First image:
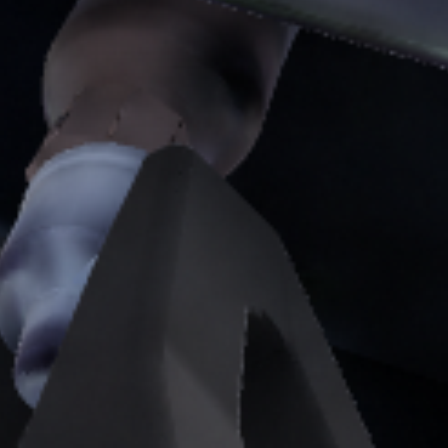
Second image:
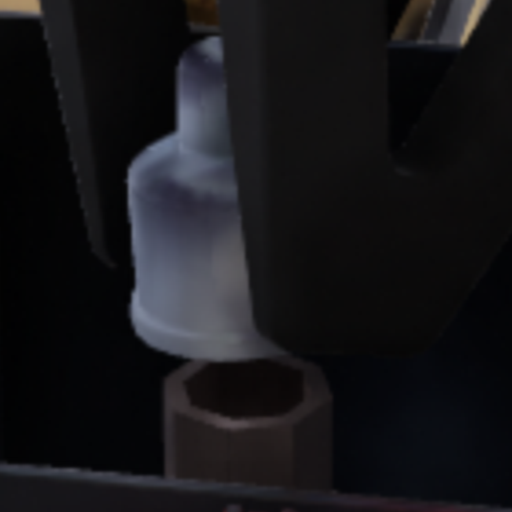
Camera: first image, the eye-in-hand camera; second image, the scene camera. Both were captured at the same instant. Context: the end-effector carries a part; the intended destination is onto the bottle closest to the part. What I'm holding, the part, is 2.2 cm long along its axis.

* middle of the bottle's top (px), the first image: [95, 195]
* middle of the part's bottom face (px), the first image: [123, 228]
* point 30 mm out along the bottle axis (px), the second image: [245, 30]
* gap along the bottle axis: 4 mm
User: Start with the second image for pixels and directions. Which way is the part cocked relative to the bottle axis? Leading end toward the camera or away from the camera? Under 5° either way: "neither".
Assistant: neither
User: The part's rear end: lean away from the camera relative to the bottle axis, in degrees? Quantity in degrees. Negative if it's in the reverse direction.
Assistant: 4
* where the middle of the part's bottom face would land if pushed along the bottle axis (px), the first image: [138, 199]
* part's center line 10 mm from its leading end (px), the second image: [233, 193]
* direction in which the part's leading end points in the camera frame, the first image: [0.35, -0.41, 0.84]
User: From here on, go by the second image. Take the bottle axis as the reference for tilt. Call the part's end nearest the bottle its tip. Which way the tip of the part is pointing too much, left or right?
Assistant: It points too much to the right.
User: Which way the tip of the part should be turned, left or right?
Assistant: It should be turned to the left.
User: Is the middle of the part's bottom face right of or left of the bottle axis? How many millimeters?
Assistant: 0 mm
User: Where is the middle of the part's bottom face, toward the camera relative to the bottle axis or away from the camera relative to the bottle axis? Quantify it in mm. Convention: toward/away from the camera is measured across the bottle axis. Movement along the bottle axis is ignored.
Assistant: away, 4 mm
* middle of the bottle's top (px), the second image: [247, 388]
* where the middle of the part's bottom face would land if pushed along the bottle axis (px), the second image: [242, 363]
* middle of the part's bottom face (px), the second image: [242, 314]
